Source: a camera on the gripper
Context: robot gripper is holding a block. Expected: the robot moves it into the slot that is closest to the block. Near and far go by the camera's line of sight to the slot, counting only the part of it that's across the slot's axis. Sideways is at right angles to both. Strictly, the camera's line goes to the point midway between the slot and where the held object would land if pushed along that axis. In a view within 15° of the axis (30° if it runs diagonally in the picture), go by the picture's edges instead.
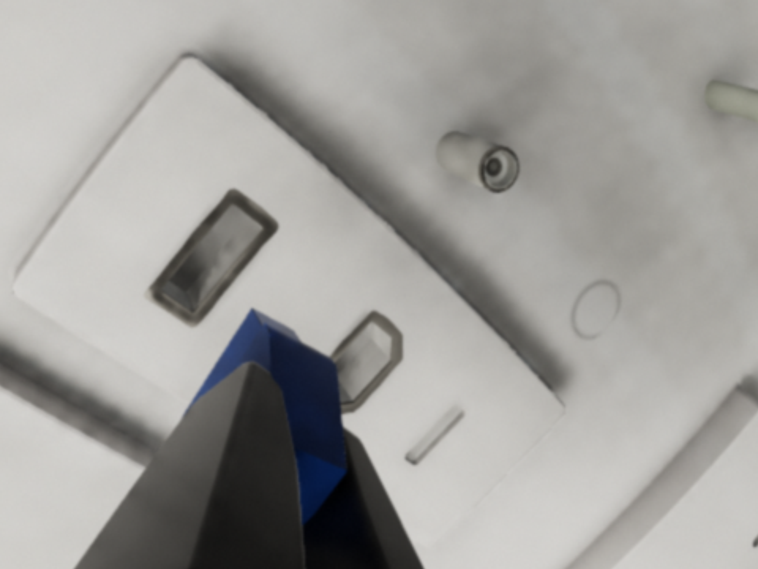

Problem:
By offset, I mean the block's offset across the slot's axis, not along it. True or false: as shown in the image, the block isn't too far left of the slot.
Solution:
False
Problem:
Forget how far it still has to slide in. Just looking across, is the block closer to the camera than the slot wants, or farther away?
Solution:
farther away
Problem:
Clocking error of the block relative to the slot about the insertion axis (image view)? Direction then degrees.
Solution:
CCW 8 deg
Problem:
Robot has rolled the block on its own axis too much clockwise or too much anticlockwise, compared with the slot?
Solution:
anticlockwise
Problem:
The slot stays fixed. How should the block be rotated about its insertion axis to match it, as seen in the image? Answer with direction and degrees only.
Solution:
clockwise 8 degrees
